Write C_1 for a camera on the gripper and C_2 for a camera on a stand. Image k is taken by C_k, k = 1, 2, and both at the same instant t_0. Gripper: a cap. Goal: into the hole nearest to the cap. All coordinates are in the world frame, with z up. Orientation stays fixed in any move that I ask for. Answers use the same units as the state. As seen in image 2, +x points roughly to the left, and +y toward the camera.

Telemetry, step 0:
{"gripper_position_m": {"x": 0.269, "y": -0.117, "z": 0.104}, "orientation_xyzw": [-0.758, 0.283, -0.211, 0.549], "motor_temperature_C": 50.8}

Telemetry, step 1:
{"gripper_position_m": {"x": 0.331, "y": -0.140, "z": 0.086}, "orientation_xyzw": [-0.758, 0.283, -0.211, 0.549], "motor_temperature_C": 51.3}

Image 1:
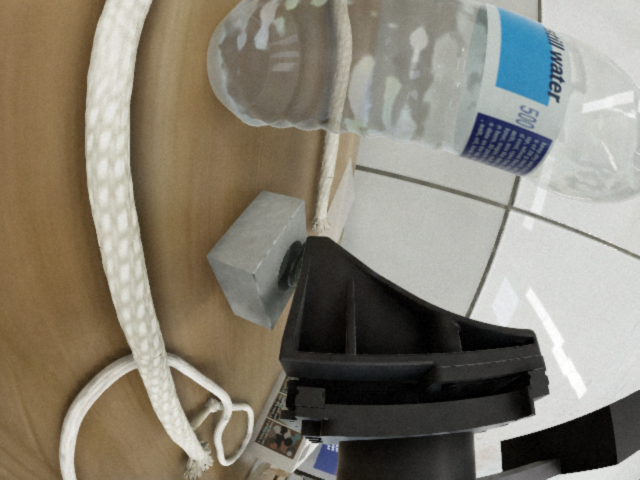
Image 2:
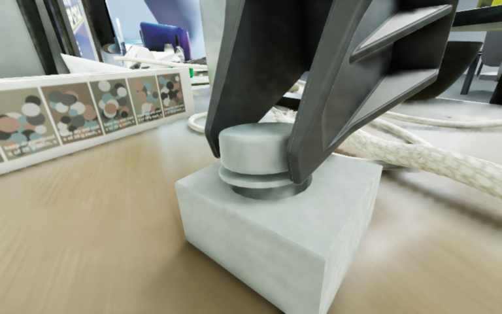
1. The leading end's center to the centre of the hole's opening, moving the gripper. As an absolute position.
{"x": 0.329, "y": -0.144, "z": 0.081}
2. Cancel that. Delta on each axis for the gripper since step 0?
{"x": 0.062, "y": -0.023, "z": -0.018}
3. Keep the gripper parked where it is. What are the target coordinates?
{"x": 0.331, "y": -0.140, "z": 0.086}
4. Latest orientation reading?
[-0.758, 0.283, -0.211, 0.549]
